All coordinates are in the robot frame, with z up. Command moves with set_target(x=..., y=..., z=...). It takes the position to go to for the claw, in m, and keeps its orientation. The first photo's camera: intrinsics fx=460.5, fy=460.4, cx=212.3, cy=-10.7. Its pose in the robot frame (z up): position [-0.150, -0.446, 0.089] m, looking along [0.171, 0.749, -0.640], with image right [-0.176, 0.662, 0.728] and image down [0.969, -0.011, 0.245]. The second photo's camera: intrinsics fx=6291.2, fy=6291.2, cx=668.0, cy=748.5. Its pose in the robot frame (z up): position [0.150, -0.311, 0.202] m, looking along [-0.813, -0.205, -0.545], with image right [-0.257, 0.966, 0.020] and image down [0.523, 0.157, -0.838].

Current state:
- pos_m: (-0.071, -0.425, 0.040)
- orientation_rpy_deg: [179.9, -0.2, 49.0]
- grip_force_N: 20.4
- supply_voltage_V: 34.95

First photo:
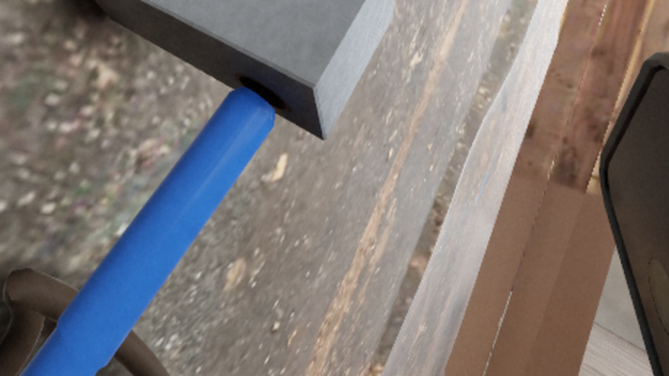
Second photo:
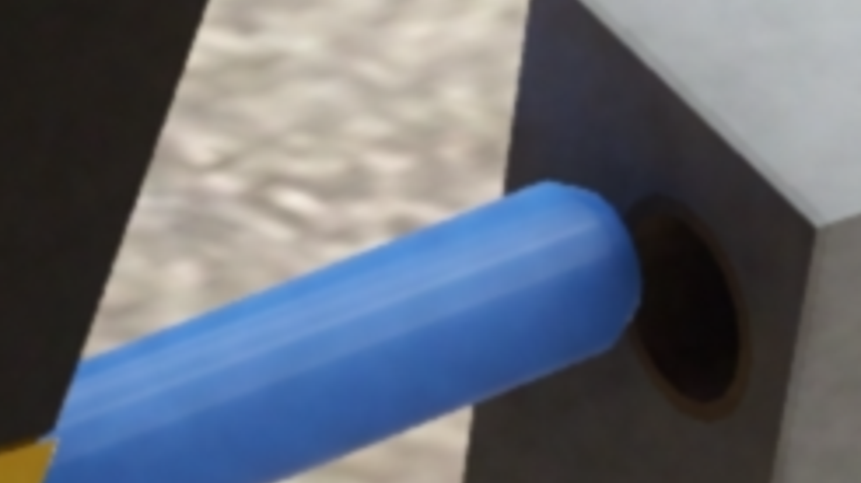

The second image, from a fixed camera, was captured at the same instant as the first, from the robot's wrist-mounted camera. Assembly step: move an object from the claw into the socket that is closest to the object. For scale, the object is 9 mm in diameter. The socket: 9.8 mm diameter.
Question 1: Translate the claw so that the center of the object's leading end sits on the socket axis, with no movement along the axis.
set_target(x=-0.069, y=-0.422, z=0.038)
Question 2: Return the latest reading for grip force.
20.4 N
